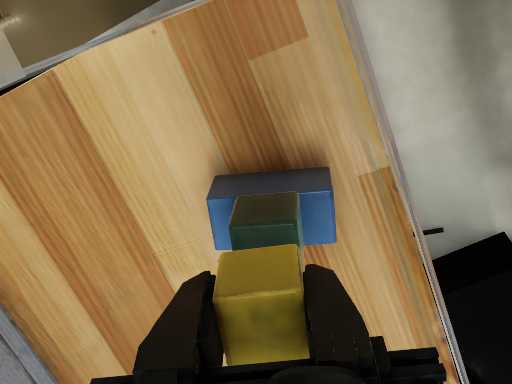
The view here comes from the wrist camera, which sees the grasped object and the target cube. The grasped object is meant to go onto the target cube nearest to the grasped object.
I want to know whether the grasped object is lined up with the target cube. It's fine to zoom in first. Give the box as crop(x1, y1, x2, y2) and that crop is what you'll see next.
crop(170, 140, 380, 350)
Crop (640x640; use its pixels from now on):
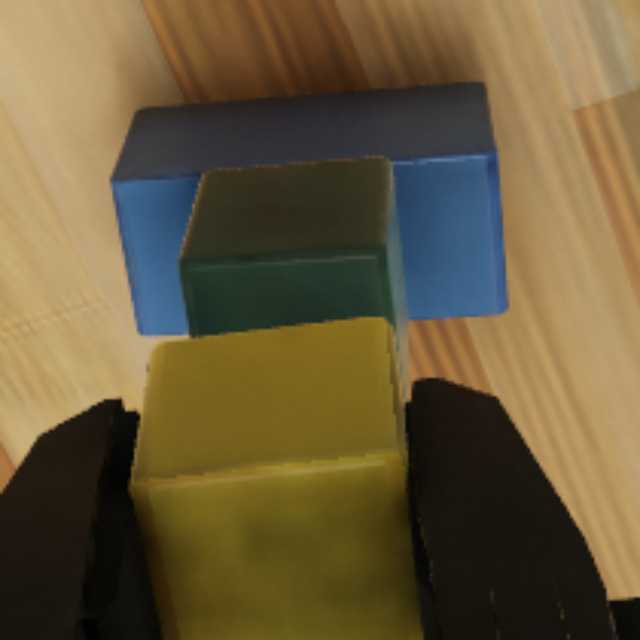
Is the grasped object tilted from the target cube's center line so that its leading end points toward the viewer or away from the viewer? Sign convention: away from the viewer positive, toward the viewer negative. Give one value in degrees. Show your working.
Leading end at [286, 428]
20 mm back along its center line: [285, 529]
If it were straight, that would be at [274, 531]
The difference has a component of 3.0 px toward the viewer
At about 7.05 px/mm, that's 3.0 / 7.05 = 0.4 mm
Its back end leans asin(0.4 / 20) = 1° that way, so its leading end points away from the viewer
Answer: 1
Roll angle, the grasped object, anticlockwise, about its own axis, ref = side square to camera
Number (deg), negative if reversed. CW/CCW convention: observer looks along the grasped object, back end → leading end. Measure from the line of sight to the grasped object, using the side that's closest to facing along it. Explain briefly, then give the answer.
Across its leading end, its midline runs from [169, 442] to [405, 415]
Square to the camera, that would run from [167, 427] to [406, 430]
So it's rolled about 9° anticlockwise
Answer: 9
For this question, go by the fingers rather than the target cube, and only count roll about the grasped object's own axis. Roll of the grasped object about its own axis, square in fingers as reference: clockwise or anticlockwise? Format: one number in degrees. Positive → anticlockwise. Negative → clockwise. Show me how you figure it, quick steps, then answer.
Across its leading end, its midline runs from [169, 442] to [405, 415]
Square in the fingers, that would run from [169, 441] to [405, 416]
So it's rolled about 1° anticlockwise
Answer: 1
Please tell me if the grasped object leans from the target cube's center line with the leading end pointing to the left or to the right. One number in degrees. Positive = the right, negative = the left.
-4
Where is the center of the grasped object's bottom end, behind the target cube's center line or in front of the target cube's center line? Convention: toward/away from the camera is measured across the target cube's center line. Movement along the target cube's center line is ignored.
In front
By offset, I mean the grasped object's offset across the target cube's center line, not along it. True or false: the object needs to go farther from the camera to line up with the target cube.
True
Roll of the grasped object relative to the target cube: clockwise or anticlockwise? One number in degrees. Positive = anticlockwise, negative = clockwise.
1
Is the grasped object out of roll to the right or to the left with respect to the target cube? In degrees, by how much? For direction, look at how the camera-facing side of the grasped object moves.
Left, 1 deg
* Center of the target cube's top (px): [293, 350]
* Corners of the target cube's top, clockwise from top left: [174, 263], [386, 246], [407, 434], [206, 446]
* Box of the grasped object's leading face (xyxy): [147, 310, 418, 538]
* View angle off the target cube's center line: 33 deg
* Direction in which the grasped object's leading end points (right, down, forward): [0.02, -0.41, 0.91]
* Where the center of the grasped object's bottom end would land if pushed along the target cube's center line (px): [298, 329]
